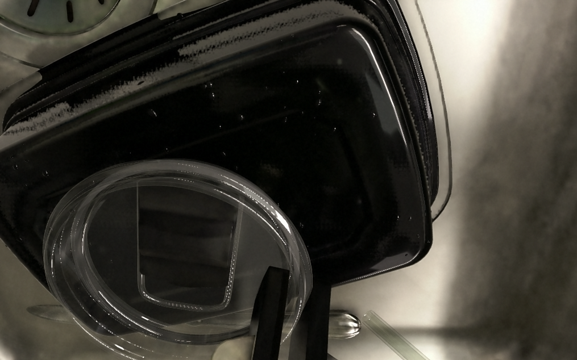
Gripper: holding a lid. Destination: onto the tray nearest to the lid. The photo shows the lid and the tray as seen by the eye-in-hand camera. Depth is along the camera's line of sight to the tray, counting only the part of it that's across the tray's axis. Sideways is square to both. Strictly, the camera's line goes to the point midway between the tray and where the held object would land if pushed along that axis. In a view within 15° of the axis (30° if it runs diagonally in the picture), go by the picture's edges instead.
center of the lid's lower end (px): [190, 255]
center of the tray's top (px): [199, 224]
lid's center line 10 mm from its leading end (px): [182, 273]
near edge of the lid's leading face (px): [226, 167]
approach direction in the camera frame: [0.04, -0.51, 0.86]
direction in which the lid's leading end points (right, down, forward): [0.03, -0.46, 0.89]
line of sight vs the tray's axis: 40°
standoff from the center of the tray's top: 18.9 mm
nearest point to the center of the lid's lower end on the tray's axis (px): [187, 255]
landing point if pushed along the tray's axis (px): [202, 225]
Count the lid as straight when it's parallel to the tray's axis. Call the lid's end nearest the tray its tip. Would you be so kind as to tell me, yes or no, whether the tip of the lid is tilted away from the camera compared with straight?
Yes
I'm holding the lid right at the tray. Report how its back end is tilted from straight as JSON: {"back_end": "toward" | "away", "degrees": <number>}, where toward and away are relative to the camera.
{"back_end": "toward", "degrees": 4}
